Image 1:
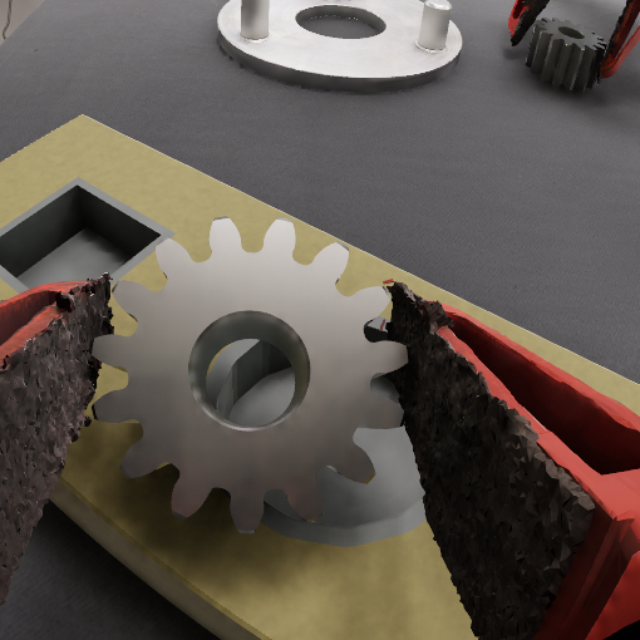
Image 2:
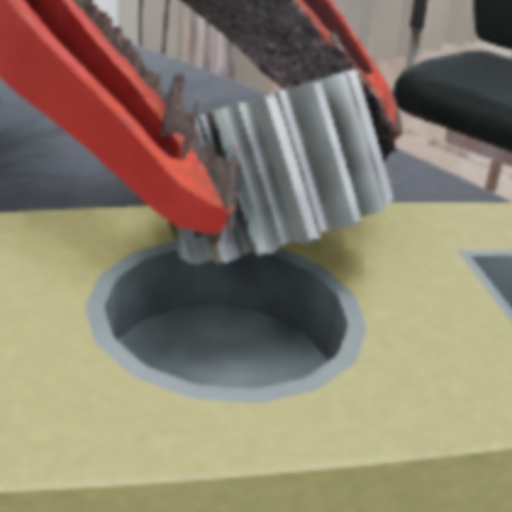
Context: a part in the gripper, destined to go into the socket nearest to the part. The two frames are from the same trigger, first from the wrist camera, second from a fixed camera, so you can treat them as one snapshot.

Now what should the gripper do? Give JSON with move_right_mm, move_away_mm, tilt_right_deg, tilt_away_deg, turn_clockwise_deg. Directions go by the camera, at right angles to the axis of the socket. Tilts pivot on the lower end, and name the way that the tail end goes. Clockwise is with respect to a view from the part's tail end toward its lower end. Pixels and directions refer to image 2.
{"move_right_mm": -9.4, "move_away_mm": -13.2, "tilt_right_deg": 23, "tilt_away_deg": -19, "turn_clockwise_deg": 0}
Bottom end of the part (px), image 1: (250, 382)
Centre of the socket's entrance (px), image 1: (338, 413)
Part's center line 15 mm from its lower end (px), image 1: (249, 376)
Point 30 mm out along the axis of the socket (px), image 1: (361, 309)
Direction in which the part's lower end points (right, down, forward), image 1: [-0.04, 0.35, 0.94]
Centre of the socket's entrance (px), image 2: (227, 308)
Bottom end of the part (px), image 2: (286, 227)
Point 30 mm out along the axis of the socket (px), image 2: (240, 160)
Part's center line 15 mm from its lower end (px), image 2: (263, 152)
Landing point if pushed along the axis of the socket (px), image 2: (280, 276)
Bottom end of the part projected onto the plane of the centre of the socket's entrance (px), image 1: (250, 415)
